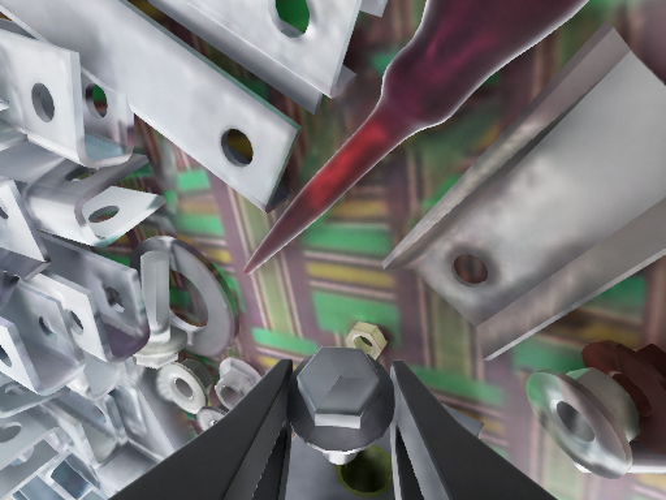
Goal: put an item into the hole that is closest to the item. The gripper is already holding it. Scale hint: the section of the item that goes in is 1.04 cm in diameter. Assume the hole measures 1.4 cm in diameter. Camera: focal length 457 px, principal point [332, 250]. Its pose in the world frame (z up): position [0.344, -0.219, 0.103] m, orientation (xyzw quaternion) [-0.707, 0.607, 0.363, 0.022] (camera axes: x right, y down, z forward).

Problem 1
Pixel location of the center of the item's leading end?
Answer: [340, 446]
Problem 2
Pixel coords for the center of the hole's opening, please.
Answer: [365, 469]
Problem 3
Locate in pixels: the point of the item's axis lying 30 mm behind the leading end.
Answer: [339, 390]
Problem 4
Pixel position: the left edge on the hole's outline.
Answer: [340, 467]
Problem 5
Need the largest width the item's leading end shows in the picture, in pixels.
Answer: 39 px
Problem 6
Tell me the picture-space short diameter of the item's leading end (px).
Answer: 38 px
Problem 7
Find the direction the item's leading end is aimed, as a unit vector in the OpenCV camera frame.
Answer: [0.01, 0.71, 0.71]
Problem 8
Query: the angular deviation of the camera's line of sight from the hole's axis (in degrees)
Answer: 36°
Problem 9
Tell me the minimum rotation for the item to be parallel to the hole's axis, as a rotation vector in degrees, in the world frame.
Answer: [0, 14, 8]
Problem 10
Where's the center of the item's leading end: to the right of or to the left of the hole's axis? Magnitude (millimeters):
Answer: Left, 7 mm
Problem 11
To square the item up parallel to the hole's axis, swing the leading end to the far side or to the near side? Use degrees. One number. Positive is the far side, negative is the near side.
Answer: -16
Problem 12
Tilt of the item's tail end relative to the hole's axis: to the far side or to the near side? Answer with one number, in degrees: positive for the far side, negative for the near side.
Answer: -16
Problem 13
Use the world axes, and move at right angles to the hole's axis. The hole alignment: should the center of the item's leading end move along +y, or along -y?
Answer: -y
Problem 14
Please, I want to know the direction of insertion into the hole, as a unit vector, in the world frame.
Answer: [-1.00, 0.00, 0.00]
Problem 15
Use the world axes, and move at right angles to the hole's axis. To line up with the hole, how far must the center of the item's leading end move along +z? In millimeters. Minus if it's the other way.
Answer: -4
